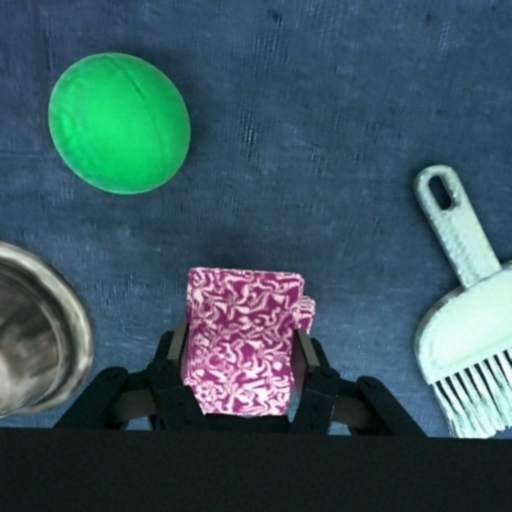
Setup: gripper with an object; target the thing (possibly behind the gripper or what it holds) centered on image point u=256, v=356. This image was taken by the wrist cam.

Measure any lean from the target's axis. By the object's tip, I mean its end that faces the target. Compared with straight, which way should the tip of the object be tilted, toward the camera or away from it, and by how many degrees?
Toward the camera, 2°
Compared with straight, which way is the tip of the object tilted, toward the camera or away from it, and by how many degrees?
Away from the camera, 2°
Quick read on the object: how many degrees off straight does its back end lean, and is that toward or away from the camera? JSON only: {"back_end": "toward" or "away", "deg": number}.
{"back_end": "toward", "deg": 2}
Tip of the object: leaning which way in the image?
Left
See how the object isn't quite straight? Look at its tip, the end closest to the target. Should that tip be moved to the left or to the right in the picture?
Right
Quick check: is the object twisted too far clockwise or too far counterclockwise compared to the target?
counterclockwise
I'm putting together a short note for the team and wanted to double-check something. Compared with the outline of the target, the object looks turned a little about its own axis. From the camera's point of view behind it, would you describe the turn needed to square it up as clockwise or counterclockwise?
Clockwise
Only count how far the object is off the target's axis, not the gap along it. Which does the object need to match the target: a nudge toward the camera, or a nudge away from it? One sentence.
It needs a nudge away from the camera.
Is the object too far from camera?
No
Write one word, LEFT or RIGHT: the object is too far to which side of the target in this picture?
LEFT
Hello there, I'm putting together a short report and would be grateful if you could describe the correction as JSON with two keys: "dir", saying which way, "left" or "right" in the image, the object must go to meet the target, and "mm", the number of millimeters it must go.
{"dir": "right", "mm": 10.5}
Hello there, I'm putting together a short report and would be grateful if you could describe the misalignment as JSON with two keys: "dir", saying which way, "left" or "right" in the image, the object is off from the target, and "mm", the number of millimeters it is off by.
{"dir": "left", "mm": 10.5}
